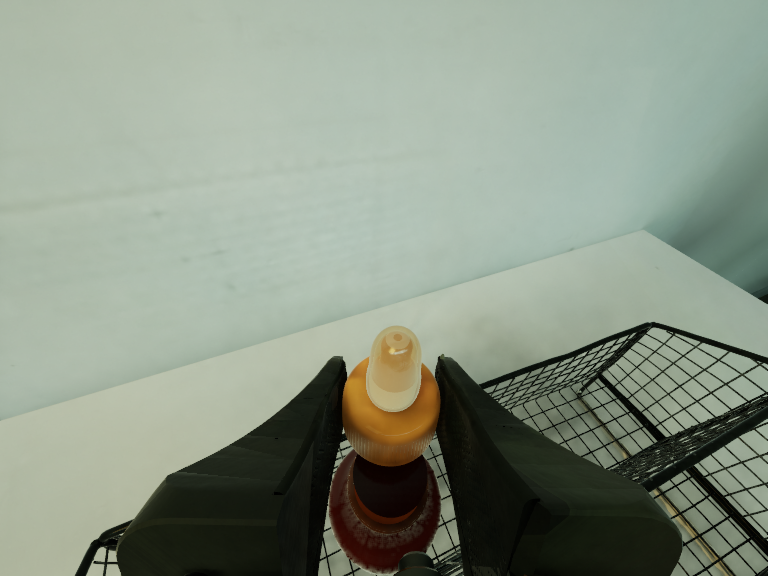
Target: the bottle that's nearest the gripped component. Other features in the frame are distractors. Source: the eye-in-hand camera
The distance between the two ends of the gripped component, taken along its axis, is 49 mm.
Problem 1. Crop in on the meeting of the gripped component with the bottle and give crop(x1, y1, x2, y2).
crop(300, 296, 580, 576)
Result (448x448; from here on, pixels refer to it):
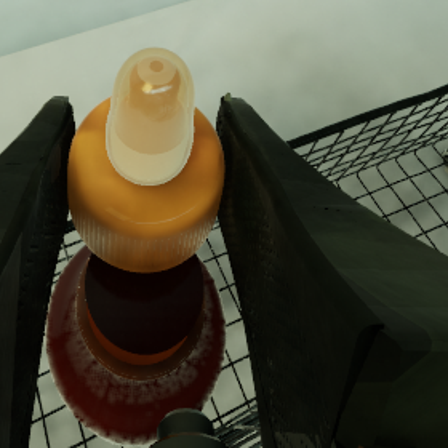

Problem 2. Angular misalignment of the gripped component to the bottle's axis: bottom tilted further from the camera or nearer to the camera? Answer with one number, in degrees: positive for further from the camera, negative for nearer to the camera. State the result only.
-1.1

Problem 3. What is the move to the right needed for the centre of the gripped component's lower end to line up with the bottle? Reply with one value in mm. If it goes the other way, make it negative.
2.2

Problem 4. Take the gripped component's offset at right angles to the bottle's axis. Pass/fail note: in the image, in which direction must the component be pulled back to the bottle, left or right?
Right

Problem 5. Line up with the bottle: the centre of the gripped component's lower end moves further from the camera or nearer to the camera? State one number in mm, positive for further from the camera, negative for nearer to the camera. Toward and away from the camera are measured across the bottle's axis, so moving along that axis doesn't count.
-15.8

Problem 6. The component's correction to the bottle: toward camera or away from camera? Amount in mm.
Toward camera, 15.8 mm.
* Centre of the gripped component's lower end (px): [143, 190]
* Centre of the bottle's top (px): [144, 280]
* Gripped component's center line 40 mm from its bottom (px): [150, 88]
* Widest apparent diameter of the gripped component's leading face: 152 px
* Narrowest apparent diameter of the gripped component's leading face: 148 px
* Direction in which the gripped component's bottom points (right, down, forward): [-0.02, 0.70, 0.71]
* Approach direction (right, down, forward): [-0.02, 0.69, 0.72]

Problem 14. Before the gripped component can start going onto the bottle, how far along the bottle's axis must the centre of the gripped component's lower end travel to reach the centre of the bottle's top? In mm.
Hard to tell when looking along the axis: roughly 0 to 10 mm. A side view would help.
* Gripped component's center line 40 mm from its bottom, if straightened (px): [151, 92]
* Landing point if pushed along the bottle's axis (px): [142, 201]
